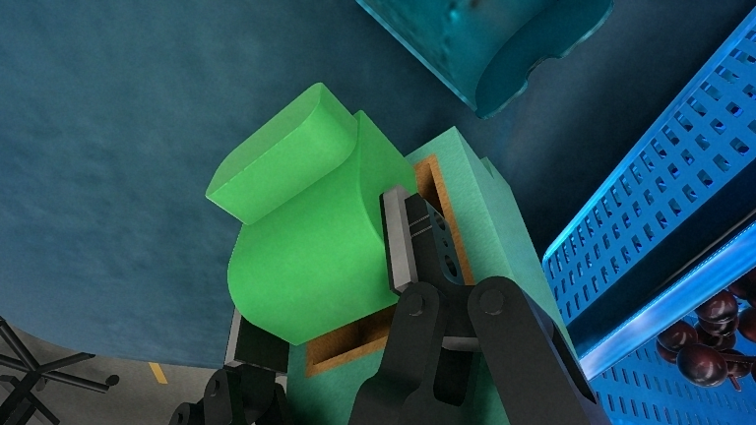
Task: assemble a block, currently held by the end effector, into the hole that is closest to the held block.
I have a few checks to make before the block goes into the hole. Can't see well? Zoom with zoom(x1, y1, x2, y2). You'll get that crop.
zoom(160, 65, 520, 425)
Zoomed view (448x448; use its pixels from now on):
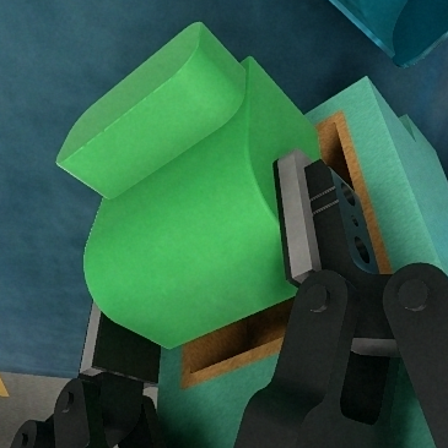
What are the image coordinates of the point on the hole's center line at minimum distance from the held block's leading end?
(258, 234)
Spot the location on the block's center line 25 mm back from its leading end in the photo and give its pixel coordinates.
(194, 191)
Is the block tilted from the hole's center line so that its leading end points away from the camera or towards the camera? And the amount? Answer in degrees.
5° towards
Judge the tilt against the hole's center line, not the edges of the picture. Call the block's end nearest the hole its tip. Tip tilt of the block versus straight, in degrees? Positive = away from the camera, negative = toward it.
-5°
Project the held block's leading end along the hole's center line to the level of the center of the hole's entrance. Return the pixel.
(255, 238)
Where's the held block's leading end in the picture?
(247, 233)
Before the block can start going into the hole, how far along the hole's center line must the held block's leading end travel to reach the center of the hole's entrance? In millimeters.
4.3 mm
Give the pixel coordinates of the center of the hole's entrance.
(266, 240)
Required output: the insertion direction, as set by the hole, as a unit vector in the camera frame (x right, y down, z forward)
[0.60, 0.49, 0.63]
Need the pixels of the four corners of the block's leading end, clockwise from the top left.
(190, 205), (317, 129), (338, 277), (167, 350)
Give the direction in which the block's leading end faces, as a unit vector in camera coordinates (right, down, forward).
[0.61, 0.57, 0.55]
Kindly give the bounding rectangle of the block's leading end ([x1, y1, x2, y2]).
[167, 129, 338, 350]
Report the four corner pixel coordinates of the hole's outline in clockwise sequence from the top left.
(194, 205), (334, 121), (384, 296), (190, 374)
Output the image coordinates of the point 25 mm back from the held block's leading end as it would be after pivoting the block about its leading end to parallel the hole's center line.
(194, 197)
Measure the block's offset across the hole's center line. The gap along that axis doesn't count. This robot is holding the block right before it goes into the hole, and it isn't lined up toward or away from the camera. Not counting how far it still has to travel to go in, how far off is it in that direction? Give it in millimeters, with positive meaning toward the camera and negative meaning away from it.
-5.3 mm
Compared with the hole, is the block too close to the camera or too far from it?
Too far
